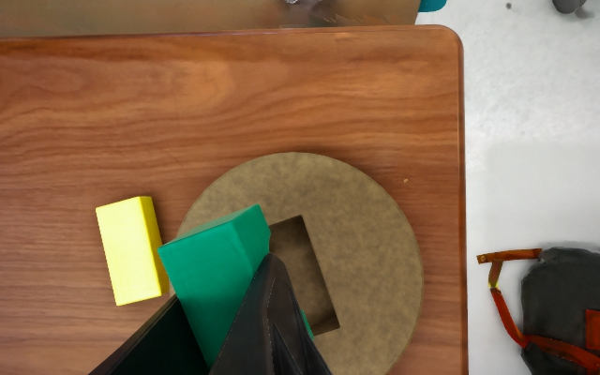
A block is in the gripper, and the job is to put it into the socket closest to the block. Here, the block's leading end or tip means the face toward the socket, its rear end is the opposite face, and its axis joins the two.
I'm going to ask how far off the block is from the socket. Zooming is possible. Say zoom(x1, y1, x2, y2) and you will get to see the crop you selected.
zoom(130, 85, 420, 375)
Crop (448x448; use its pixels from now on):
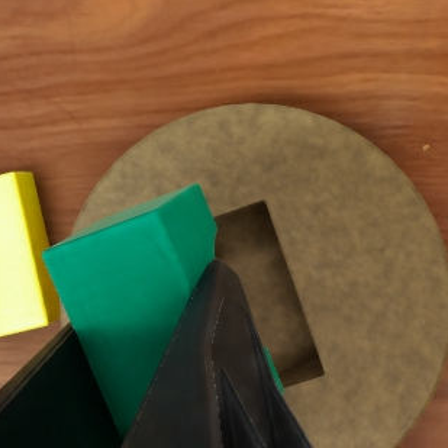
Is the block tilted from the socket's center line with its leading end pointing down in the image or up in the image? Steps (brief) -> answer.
Leading end at [194, 303]
20 mm back along its center line: [167, 340]
If it were straight, that would be at [176, 324]
The difference has a component of 16.8 px down in the image
At about 4.44 px/mm, that's 16.8 / 4.44 = 3.8 mm
Its rear end leans asin(3.8 / 20) = 11° that way, so its leading end points up in the image
Answer: up
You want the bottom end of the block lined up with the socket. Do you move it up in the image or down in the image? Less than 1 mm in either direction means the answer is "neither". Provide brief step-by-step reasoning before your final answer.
Leading end at [194, 303], socket at [251, 300]
Gap along the axis ≈ 40.9 mm
Pushed straight in, it lands at [218, 275]
Its miss has a component of 24.7 px up in the image
Scale that way ≈ 2.95 px/mm
Offset = 24.7 / 2.95 = 8.4 mm
Answer: down
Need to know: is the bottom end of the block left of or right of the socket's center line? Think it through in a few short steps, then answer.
Leading end at [194, 303], socket at [251, 300]
Gap along the axis ≈ 40.9 mm
Pushed straight in, it lands at [218, 275]
Its miss has a component of 33.4 px left
Scale that way ≈ 2.9 px/mm
Offset = 33.4 / 2.9 = 11.5 mm
Answer: left
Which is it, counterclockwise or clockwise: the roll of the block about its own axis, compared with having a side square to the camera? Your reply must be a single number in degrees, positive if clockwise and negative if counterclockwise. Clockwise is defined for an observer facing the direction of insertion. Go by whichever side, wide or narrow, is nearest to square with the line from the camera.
33
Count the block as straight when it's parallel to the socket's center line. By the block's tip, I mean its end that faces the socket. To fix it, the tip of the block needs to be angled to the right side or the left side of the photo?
It needs to be angled to the left side.
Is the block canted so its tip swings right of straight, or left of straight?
Right
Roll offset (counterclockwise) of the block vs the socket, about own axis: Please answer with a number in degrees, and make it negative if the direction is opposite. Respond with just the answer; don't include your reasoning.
1
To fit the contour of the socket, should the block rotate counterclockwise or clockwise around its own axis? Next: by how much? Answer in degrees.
clockwise, 1°
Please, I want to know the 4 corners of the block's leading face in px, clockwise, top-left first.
[103, 217], [200, 181], [285, 390], [188, 416]
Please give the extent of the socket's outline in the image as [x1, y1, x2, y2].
[179, 199, 325, 403]
